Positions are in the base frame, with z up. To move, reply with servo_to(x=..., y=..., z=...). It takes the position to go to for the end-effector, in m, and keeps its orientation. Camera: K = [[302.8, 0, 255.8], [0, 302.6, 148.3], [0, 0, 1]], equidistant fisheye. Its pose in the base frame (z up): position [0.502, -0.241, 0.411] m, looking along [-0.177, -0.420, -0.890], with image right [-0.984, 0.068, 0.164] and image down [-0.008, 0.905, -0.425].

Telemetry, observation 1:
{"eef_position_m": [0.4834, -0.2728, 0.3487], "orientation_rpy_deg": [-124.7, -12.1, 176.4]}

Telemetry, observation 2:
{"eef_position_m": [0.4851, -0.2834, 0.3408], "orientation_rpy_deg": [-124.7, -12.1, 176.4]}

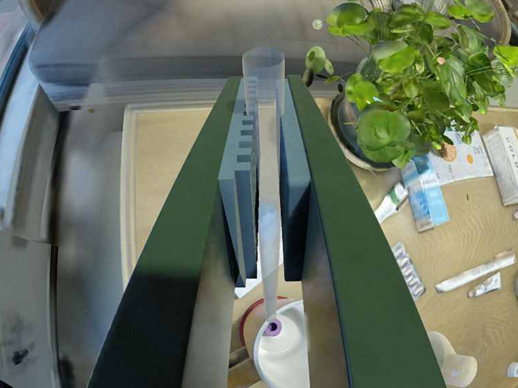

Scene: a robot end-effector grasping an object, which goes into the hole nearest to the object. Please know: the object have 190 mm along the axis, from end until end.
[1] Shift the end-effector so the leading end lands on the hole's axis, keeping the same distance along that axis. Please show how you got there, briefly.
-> Now at [0.4851, -0.2834, 0.3408]
Move by [0.0002, 0.0002, 0.0000]
x: 0.4851 + 0.0002 = 0.4853
y: -0.2834 + 0.0002 = -0.2832
z: 0.3408 + 0.0000 = 0.3408
=> servo_to(x=0.4853, y=-0.2832, z=0.3408)

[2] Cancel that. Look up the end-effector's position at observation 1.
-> [0.4834, -0.2728, 0.3487]

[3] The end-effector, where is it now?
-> [0.4851, -0.2834, 0.3408]
